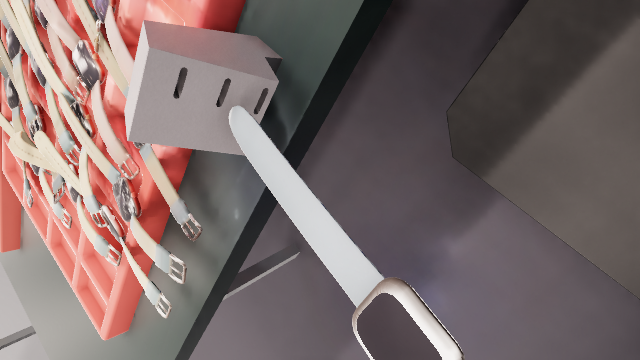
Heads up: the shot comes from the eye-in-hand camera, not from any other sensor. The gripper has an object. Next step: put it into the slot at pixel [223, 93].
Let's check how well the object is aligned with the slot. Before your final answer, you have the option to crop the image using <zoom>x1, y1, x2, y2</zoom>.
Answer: <zoom>170, 40, 310, 180</zoom>
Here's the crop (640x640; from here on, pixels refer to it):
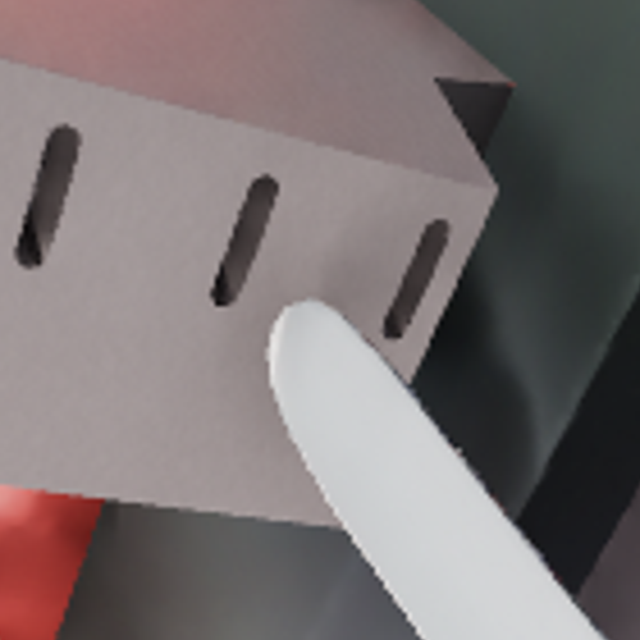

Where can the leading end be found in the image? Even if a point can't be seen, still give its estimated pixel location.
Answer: [281, 326]

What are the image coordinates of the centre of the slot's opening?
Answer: [244, 242]

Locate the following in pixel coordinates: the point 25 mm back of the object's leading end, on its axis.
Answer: [368, 444]

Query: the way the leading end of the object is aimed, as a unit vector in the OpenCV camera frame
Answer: [-0.55, -0.67, 0.51]

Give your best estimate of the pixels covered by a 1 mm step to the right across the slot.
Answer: 8.0

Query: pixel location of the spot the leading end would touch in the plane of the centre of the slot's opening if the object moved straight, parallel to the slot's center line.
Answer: [269, 296]

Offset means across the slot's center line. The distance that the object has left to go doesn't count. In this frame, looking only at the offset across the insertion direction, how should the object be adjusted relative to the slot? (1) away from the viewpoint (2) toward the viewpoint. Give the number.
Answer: 2

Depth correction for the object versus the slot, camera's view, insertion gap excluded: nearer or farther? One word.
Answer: nearer

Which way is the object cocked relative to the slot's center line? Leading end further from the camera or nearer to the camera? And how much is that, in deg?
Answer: 5° nearer

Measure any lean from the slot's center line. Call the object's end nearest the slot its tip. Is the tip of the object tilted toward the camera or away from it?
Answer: toward

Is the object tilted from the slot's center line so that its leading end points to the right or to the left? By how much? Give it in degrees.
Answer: 10° left

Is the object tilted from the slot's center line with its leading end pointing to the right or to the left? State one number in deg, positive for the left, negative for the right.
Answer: 10
